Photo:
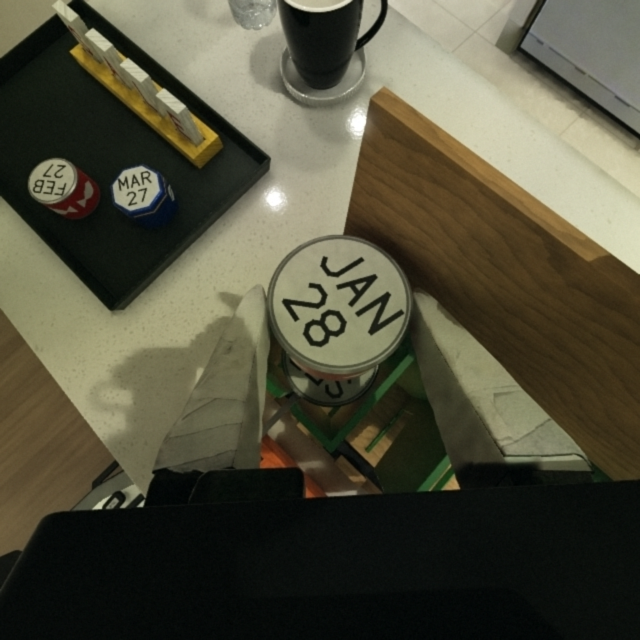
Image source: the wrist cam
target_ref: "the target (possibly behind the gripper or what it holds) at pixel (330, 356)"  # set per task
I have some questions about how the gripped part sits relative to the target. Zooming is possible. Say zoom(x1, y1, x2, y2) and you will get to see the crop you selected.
zoom(190, 220, 440, 470)
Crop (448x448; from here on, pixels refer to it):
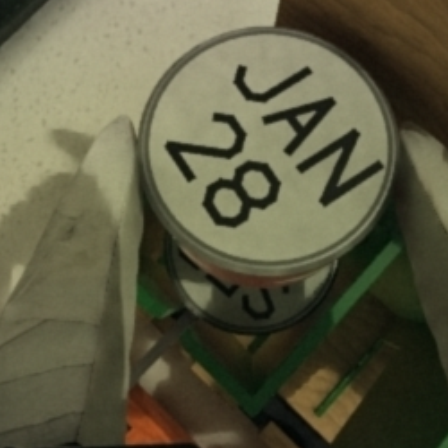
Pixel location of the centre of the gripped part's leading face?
(261,185)
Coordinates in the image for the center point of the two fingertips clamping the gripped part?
(264,137)
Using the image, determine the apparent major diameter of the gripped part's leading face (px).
203
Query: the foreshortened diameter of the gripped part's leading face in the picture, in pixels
195
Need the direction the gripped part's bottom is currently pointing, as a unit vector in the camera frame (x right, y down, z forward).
[0.01, 0.26, 0.97]
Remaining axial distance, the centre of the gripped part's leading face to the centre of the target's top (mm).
Can't tell exactly when looking along the axis: about 19 to 37 mm. A look from the side would help.
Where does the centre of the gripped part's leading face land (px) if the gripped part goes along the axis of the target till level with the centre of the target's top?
(260,196)
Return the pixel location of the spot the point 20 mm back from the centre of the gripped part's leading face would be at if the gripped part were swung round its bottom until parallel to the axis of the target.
(263,171)
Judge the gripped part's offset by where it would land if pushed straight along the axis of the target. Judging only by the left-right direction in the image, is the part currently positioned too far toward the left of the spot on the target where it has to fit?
No
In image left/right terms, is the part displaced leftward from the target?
No
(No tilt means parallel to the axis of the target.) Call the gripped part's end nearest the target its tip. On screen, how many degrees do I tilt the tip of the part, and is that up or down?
5°, up
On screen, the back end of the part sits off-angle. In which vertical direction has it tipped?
Up
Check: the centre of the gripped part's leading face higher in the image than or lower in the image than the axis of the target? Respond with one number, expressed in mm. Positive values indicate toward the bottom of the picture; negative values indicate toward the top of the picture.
-14.2
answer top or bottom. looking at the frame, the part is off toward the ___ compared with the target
top
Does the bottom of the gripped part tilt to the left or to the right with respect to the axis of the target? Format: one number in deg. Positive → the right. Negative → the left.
-1
